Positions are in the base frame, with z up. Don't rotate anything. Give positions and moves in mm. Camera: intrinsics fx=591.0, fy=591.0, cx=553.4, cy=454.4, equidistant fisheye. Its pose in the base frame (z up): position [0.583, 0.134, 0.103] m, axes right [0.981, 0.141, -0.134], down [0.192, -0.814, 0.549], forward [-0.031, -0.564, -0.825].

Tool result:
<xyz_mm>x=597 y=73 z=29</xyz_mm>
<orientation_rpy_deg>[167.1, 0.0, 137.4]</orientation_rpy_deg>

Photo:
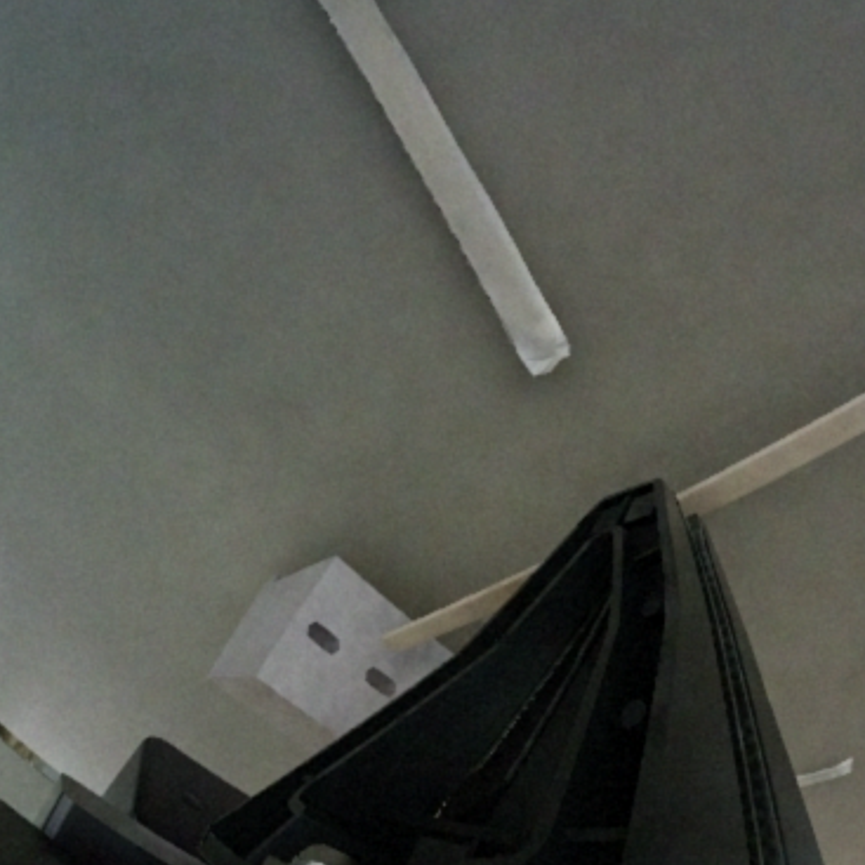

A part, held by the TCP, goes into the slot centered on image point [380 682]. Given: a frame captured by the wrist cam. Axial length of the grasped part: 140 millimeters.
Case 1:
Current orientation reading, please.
[167.1, 0.0, 137.4]
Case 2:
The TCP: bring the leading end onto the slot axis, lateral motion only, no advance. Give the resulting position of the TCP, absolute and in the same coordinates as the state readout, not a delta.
x=600 y=68 z=35
